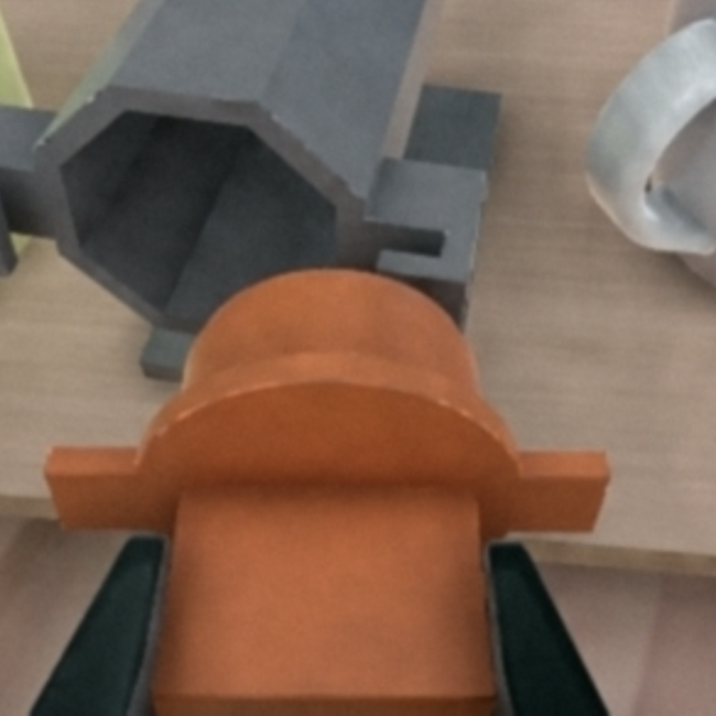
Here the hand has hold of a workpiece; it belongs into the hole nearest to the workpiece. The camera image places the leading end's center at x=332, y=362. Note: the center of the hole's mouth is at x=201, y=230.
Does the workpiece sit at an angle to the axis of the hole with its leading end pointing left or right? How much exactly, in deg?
11° left
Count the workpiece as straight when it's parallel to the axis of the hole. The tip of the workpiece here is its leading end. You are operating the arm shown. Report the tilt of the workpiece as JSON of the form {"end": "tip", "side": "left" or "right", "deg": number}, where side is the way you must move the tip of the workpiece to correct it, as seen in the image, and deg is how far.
{"end": "tip", "side": "right", "deg": 11}
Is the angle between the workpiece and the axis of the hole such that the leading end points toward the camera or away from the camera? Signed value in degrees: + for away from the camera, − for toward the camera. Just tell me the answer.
4
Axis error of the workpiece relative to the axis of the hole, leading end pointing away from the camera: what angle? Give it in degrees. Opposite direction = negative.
4
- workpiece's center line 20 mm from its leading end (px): x=329, y=490
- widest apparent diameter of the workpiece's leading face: 272 px
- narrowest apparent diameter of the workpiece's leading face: 178 px
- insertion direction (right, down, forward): [0.20, -0.68, 0.71]
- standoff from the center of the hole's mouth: 15 mm
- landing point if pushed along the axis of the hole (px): x=354, y=285
